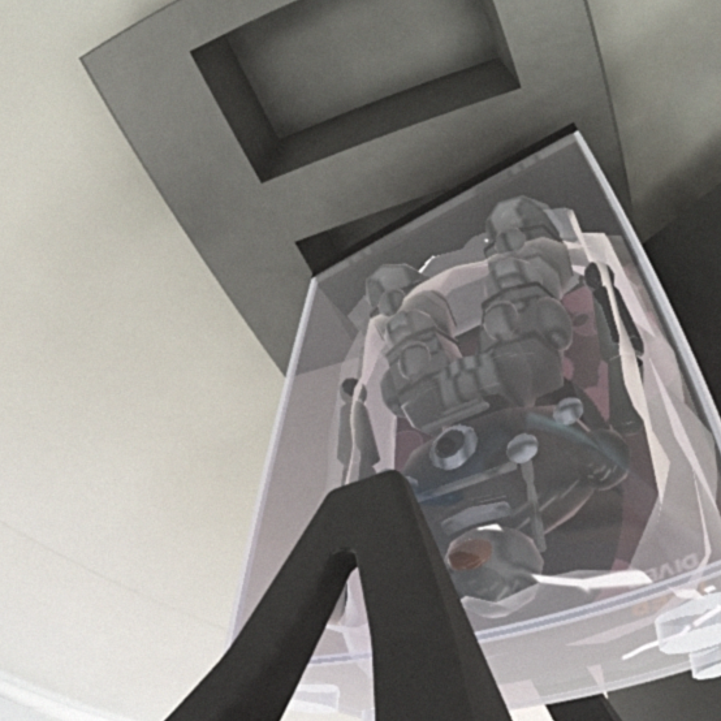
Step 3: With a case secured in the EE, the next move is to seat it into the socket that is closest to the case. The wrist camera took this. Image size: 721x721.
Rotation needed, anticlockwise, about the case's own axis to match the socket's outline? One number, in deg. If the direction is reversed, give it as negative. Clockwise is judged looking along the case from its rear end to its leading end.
-13

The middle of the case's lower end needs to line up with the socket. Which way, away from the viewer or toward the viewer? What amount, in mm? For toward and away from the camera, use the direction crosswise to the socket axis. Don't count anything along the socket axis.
17.7 mm away

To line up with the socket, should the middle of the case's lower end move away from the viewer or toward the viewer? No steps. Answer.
away

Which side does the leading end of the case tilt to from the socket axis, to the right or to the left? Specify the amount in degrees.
4 deg right

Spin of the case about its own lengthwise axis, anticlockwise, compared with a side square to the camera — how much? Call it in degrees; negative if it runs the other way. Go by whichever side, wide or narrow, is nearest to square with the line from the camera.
25
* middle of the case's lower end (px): [477, 257]
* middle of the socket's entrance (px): [438, 256]
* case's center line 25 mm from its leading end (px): [483, 313]
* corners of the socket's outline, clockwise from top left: [294, 241], [541, 156], [571, 271], [352, 340]
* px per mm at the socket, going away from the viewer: 2.4

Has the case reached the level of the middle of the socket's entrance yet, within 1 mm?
no
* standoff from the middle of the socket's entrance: 30.3 mm
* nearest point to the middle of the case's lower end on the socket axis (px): [446, 311]
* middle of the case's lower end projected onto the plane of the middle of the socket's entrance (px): [465, 206]
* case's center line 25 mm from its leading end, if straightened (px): [491, 312]
